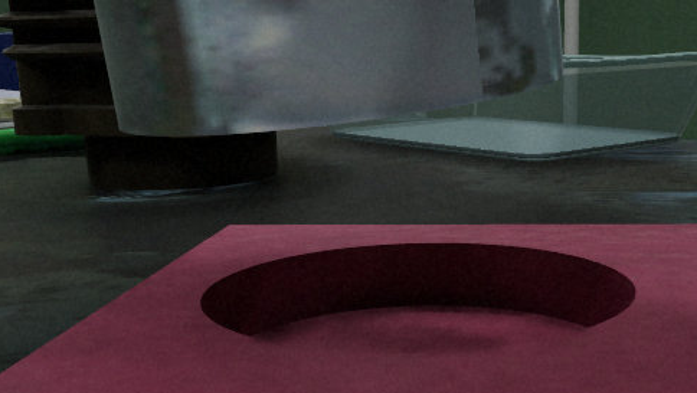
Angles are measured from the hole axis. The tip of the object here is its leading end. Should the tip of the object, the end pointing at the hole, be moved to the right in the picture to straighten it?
No
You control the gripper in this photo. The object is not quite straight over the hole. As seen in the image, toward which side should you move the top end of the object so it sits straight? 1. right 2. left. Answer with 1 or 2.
1
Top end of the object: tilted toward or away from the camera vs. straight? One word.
toward
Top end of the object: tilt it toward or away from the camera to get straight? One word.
away
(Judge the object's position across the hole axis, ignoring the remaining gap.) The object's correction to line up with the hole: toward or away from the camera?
Toward
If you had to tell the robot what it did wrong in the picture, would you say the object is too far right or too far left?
I'd say it's too far left.
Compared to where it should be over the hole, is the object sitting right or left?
left
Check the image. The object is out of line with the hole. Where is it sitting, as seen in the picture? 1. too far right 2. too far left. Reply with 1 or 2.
2
